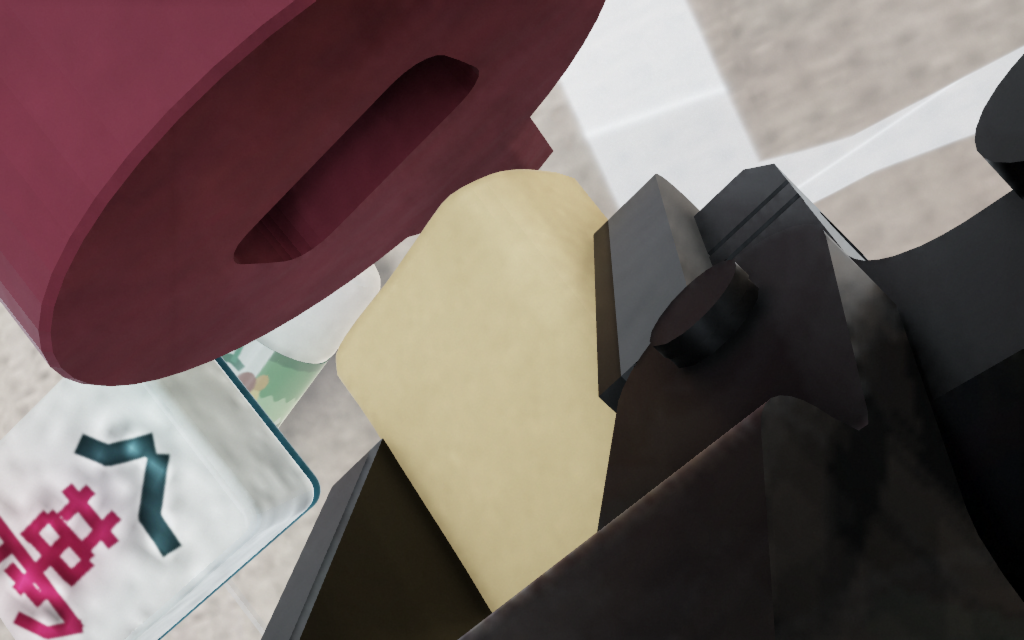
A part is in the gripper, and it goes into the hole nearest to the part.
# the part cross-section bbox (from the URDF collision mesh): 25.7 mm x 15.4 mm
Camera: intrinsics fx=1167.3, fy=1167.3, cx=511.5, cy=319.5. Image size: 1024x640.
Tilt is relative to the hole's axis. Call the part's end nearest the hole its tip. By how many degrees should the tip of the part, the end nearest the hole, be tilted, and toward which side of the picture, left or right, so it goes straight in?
3.9° to the left
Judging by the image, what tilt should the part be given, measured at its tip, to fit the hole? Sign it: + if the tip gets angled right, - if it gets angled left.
-3.9°
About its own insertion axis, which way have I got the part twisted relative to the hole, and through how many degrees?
Counterclockwise, through 15.8 degrees.
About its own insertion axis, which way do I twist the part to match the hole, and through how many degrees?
Clockwise, through 15.8 degrees.
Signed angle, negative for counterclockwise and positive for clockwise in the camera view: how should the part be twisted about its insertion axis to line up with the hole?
15.8°
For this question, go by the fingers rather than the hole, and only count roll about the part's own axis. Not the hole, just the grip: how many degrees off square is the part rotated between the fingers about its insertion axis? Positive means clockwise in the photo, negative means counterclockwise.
-14.9°
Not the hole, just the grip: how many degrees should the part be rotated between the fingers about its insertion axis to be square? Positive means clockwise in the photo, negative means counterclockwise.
14.9°
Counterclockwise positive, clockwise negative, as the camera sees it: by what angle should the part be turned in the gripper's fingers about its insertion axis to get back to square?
-14.9°
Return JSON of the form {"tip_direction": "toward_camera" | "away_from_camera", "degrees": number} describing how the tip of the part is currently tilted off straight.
{"tip_direction": "away_from_camera", "degrees": 16.4}
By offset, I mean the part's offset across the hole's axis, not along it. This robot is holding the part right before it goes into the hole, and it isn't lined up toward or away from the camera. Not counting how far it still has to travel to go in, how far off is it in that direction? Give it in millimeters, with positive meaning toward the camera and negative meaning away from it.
+1.6 mm
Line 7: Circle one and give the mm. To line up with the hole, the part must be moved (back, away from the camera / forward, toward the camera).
Back, away from the camera, 1.6 mm
